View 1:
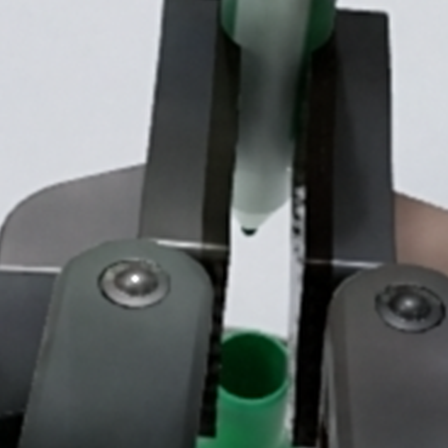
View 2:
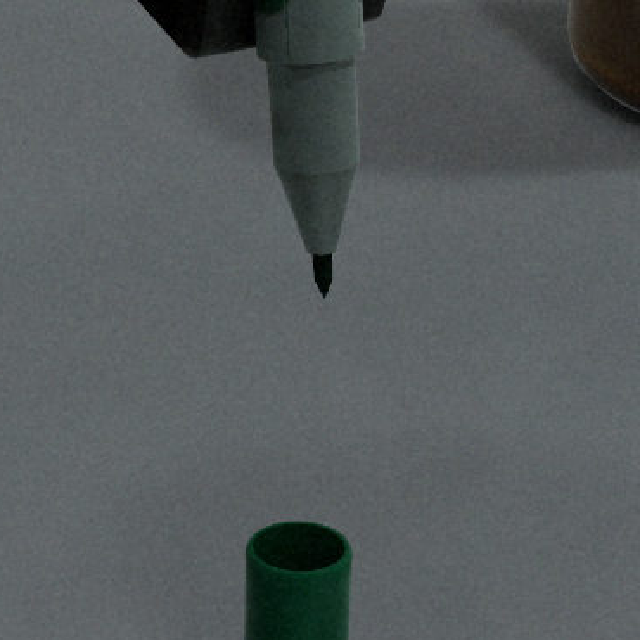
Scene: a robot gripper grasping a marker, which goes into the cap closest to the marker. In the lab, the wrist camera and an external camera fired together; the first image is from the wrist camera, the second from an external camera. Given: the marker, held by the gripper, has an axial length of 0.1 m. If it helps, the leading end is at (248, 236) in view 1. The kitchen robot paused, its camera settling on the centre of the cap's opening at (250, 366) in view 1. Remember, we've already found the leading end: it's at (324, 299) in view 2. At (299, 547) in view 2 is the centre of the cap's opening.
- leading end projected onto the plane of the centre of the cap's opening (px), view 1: (230, 366)
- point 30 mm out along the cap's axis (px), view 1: (271, 223)
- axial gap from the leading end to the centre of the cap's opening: 27.3 mm
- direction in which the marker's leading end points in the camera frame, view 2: [0.06, 0.94, 0.34]

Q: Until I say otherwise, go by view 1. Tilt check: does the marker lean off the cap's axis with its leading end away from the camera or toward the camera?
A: away

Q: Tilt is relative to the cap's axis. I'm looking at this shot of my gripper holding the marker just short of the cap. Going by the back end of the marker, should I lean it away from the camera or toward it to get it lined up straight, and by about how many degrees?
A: Away from the camera, 10°

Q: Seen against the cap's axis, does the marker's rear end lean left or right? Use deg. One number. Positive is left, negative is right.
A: 0
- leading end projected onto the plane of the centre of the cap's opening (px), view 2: (317, 540)
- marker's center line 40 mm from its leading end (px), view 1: (272, 53)

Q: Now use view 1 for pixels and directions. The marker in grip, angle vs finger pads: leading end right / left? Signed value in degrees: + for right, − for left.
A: 0
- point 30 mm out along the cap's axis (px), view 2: (305, 281)

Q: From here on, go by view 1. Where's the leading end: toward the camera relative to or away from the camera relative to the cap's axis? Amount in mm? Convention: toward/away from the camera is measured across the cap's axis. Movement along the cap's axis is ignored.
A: toward, 0.4 mm

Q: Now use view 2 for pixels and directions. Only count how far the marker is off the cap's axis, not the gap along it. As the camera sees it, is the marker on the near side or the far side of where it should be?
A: the far side

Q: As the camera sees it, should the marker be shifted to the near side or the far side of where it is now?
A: the near side
